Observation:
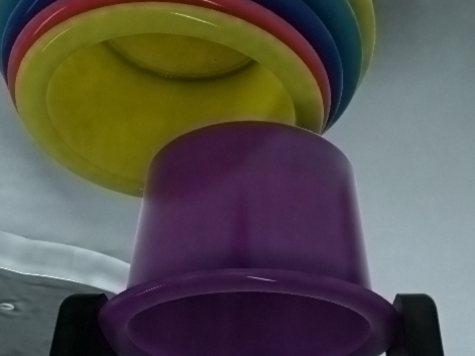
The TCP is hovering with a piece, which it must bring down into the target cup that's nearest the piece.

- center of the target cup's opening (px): (172, 127)
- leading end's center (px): (251, 176)
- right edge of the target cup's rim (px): (297, 135)
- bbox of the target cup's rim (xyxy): [41, 35, 297, 194]
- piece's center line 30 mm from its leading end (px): (250, 298)
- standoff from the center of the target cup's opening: 2.8 mm
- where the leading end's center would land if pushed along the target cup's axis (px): (251, 166)

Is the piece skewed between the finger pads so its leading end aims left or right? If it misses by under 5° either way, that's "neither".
neither

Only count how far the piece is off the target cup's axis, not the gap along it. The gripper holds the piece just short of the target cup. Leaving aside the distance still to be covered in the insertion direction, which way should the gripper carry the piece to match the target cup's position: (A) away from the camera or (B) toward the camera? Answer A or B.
B

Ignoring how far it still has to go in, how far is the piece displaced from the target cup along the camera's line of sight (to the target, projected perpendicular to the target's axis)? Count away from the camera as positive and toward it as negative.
+13.3 mm

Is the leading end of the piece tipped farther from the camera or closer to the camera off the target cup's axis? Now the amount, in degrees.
closer, 0.4°
